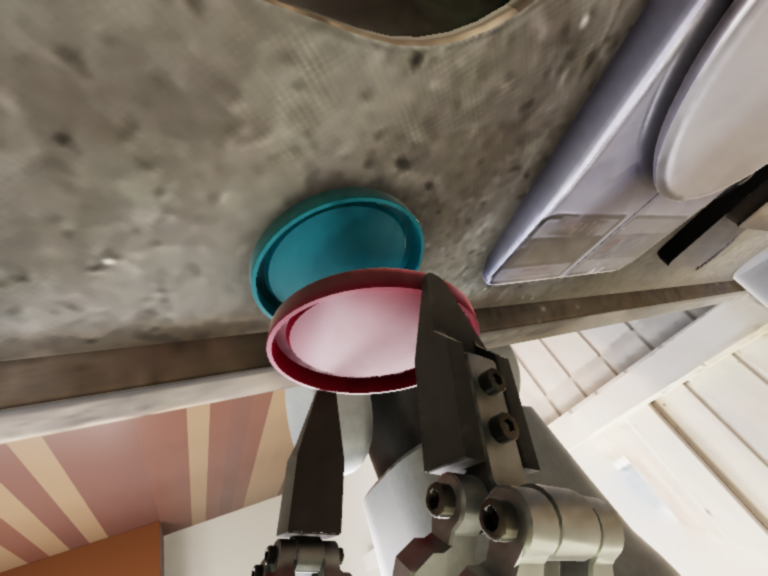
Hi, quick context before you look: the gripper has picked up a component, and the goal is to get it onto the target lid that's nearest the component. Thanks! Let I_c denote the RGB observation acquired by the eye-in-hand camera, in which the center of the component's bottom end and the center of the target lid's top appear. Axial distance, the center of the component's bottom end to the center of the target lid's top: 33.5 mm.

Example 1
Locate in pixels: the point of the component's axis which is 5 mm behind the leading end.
(374, 344)
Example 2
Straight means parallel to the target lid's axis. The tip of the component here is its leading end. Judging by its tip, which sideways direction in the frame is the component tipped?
Right
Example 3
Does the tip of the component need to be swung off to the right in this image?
No.
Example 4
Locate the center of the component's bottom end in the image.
(373, 333)
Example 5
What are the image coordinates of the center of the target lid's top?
(345, 274)
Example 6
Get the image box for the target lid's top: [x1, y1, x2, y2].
[250, 196, 425, 330]
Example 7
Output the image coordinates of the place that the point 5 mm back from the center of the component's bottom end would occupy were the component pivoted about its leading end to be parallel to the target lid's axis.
(378, 343)
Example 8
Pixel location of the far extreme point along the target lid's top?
(365, 318)
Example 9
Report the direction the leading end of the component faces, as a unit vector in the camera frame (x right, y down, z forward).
[-0.09, -0.78, 0.62]
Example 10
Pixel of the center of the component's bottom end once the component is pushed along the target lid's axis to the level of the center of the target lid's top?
(346, 275)
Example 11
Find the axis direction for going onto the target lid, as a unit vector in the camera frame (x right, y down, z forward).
[-0.39, -0.71, 0.58]
